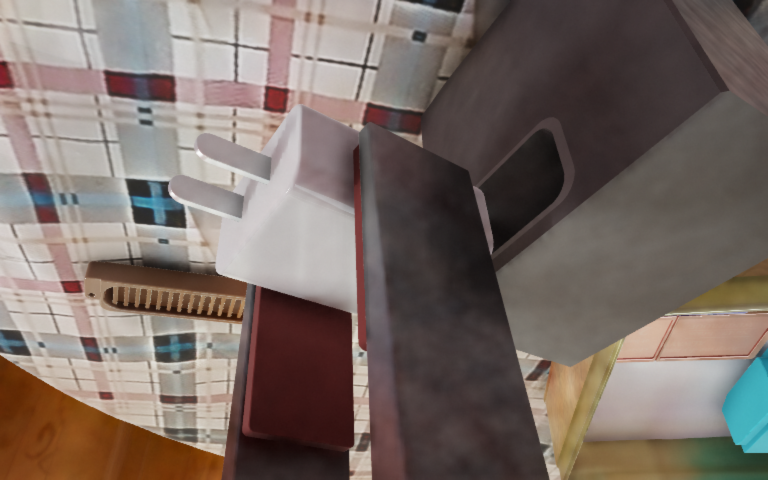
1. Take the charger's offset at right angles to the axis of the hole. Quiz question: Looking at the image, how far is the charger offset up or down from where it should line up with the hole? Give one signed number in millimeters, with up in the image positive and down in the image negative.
-18.4 mm
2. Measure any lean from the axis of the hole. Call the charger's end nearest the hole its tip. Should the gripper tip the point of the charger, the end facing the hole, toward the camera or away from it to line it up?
Toward the camera
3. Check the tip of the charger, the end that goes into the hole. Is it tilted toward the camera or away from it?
Away from it
